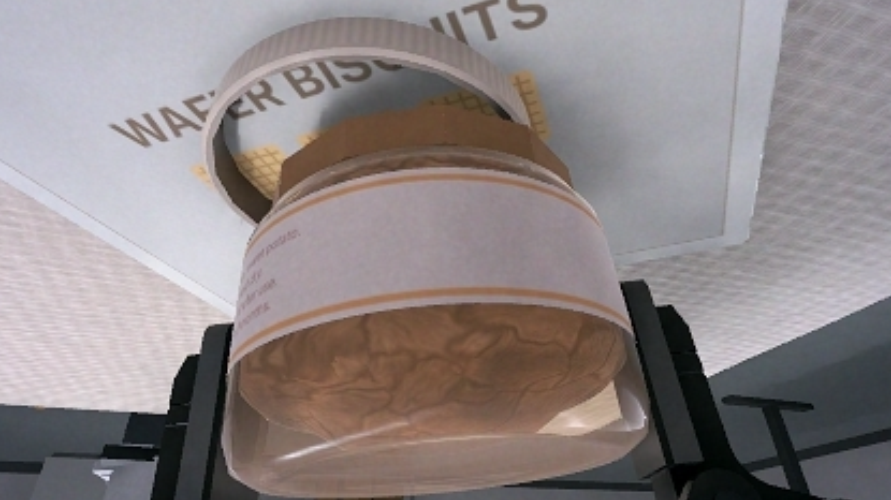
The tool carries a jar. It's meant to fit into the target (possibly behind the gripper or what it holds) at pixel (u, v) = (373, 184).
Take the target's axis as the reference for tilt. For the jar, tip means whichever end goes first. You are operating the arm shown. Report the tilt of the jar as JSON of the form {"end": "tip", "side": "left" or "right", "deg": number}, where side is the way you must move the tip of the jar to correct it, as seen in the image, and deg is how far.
{"end": "tip", "side": "right", "deg": 4}

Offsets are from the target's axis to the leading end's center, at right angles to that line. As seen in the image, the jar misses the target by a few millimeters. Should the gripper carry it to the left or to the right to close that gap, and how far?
To the left, 13.2 mm

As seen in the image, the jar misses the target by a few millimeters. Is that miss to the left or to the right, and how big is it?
To the right, 13.2 mm

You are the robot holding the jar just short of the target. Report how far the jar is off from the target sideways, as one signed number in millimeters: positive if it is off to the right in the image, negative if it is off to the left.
+13.2 mm

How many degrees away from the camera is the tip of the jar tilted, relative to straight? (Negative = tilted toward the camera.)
-2°

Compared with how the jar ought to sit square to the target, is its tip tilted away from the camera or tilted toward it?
Toward it

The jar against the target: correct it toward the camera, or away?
toward the camera
